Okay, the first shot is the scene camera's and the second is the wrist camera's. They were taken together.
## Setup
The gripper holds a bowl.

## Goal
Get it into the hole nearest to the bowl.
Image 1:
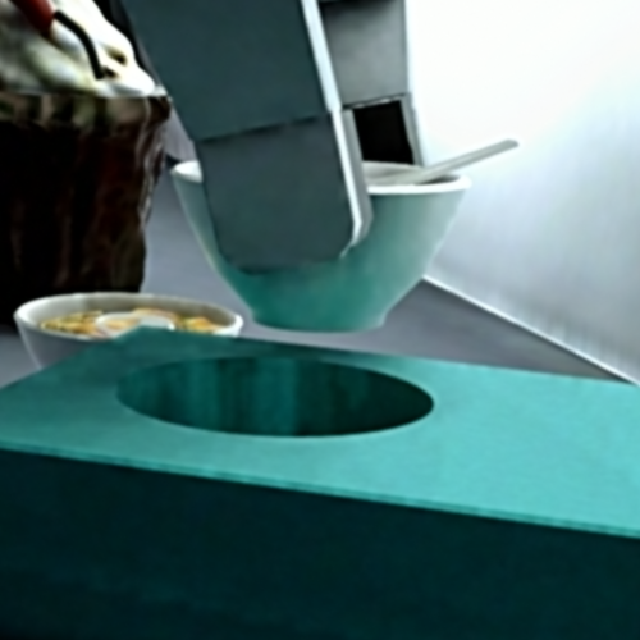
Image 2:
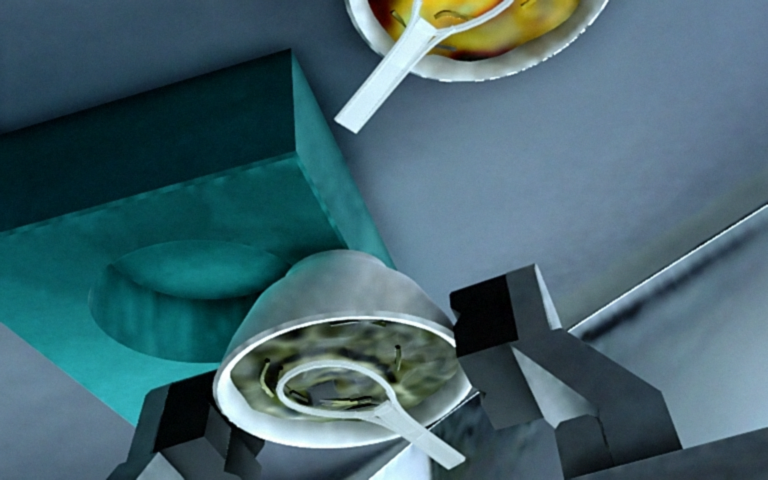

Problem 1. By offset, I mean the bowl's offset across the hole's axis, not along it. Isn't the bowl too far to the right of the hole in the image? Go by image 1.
Yes
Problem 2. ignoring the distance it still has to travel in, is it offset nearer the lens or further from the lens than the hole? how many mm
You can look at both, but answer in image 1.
further from the lens, 27.5 mm
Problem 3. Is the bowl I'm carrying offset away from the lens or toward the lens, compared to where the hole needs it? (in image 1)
It's offset away from the lens.
